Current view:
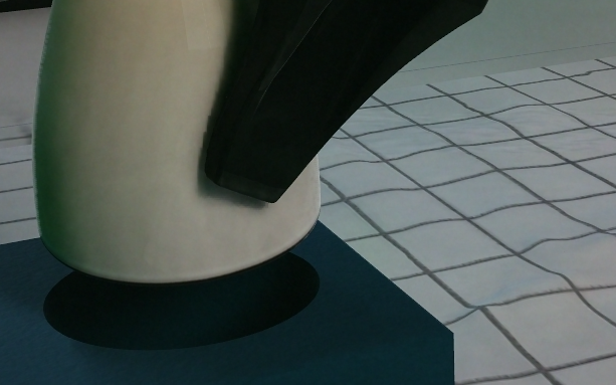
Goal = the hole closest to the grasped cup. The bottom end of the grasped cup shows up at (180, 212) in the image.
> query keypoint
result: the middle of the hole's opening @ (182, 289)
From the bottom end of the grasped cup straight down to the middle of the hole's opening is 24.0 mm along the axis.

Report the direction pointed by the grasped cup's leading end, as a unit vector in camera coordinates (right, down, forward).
[0.00, 0.84, 0.54]

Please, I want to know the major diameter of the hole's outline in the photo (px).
277 px

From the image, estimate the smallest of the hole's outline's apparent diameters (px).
107 px

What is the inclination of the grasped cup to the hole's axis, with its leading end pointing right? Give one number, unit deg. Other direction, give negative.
-1

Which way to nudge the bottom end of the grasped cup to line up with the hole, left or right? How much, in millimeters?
left, 1.6 mm

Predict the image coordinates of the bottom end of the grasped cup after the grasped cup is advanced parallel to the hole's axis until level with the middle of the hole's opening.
(189, 292)

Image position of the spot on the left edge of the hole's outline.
(43, 304)

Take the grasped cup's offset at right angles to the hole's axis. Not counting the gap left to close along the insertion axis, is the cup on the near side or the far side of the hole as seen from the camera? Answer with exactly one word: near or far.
near

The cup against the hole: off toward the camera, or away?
toward the camera

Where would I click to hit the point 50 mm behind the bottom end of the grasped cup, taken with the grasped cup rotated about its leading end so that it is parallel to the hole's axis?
(162, 30)

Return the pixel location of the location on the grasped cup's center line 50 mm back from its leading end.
(166, 41)

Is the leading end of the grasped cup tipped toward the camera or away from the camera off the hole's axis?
away

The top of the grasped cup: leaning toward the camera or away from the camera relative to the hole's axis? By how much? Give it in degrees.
toward, 11 deg
